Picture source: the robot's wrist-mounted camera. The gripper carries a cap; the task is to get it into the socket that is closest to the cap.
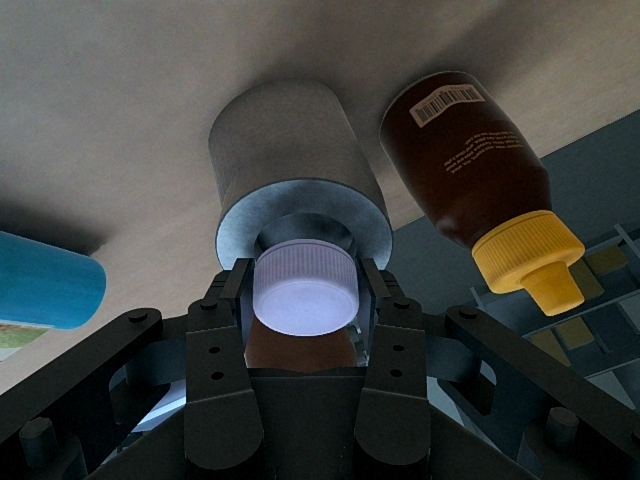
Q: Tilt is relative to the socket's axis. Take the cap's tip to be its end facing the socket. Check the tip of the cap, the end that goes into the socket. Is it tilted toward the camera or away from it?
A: Toward the camera
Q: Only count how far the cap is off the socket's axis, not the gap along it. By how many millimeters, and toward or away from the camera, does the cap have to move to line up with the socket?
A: 5 mm toward the camera.
